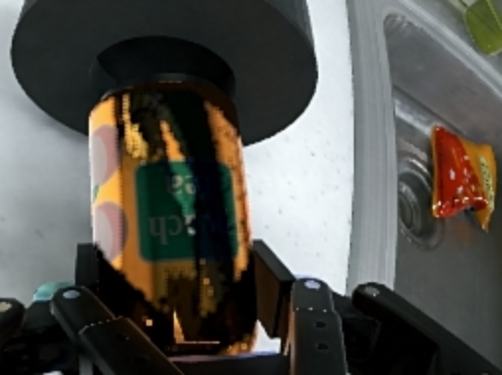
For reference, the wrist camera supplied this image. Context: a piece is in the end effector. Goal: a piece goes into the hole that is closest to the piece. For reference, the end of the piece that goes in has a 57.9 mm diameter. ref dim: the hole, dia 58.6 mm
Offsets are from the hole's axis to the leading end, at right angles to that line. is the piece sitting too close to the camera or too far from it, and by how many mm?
too far from the camera, 3 mm
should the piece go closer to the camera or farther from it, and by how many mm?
closer to the camera, 3 mm
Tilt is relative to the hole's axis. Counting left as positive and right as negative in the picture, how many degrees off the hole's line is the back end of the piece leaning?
-9.5°
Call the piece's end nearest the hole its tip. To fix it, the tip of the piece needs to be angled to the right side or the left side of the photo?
It needs to be angled to the right side.
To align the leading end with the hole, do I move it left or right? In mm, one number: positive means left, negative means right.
0
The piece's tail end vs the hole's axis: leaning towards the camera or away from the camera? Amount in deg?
away, 7.7°
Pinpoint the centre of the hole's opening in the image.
(162, 84)
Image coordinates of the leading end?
(161, 101)
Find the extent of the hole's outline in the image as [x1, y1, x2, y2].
[89, 36, 236, 123]
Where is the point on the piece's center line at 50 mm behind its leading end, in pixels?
(171, 225)
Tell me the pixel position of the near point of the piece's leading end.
(165, 71)
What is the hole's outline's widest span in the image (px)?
147 px
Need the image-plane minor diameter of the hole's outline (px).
86 px
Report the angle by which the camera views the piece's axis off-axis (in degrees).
64.2°
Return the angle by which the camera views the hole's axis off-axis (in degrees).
54.0°
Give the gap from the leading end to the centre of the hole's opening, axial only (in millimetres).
6 mm
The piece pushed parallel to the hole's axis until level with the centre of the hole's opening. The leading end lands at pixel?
(162, 88)
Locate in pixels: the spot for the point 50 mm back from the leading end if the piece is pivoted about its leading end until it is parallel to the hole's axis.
(149, 220)
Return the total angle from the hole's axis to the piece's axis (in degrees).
12.2°
